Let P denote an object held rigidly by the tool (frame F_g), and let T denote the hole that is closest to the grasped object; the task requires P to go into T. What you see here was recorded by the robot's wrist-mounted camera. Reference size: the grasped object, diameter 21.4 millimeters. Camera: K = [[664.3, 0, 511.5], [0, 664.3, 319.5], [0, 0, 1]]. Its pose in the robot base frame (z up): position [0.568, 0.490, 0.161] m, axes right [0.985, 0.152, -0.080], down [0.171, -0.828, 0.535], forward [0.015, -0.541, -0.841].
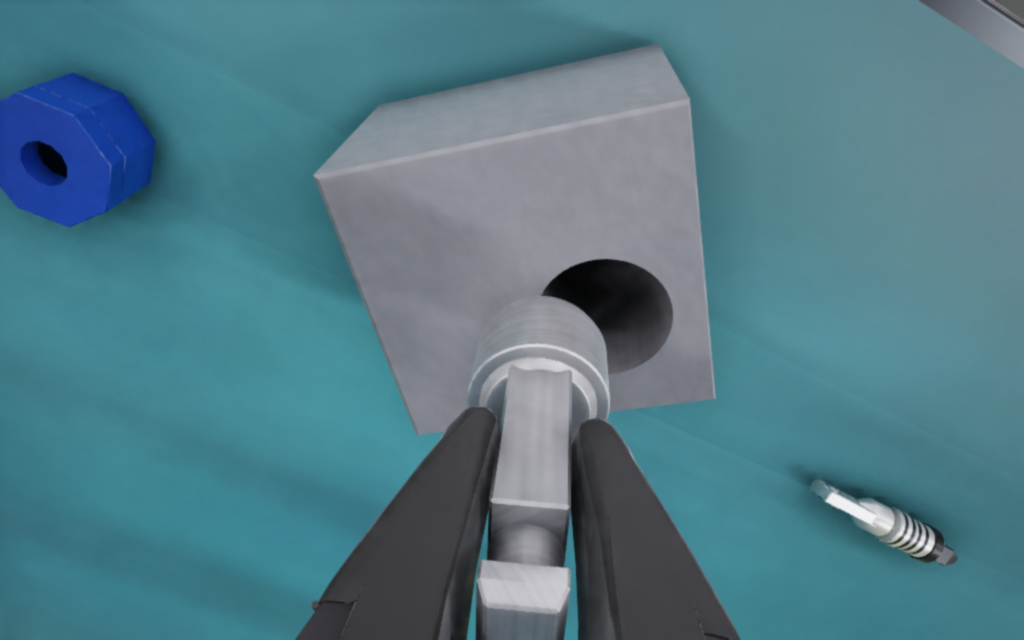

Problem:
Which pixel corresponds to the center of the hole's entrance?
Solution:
(603, 319)

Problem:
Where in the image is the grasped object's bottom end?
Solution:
(542, 345)

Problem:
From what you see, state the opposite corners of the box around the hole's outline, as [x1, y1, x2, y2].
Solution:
[535, 259, 672, 374]

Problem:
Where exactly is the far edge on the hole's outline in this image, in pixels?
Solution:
(602, 374)

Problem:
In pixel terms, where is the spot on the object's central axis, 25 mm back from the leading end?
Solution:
(534, 442)

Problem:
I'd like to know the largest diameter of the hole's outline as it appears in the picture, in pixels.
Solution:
137

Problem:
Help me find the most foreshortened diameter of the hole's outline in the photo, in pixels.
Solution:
115

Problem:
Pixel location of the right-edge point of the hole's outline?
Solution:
(672, 319)

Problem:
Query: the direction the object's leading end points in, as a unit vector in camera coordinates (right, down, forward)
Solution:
[0.08, -0.50, 0.86]

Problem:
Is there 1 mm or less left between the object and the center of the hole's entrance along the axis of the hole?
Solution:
No

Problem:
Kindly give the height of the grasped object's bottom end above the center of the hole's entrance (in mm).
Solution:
18.5

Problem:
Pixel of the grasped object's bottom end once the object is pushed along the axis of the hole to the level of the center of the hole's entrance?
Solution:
(546, 291)

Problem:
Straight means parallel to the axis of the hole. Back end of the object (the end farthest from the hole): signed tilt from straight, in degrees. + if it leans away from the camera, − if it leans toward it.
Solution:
-2°

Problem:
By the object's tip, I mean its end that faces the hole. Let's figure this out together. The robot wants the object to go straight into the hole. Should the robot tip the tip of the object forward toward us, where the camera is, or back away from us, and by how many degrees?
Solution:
Forward toward us, 2 degrees.

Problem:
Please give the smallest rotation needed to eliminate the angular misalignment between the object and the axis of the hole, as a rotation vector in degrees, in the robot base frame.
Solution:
[2, 0, 0]

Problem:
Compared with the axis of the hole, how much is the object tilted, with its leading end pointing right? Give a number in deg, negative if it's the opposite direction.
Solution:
0

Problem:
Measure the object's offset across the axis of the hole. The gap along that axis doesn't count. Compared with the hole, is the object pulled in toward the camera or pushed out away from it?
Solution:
Pulled in

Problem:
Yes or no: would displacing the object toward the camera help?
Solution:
No

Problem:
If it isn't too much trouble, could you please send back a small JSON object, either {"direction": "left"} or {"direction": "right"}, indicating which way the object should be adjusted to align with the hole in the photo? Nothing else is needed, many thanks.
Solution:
{"direction": "right"}

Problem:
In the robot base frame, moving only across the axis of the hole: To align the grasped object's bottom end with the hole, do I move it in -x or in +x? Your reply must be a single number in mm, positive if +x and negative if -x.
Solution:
12.2

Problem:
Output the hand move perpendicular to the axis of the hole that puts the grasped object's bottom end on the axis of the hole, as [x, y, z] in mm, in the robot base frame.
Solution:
[12.2, -4.1, 0.0]
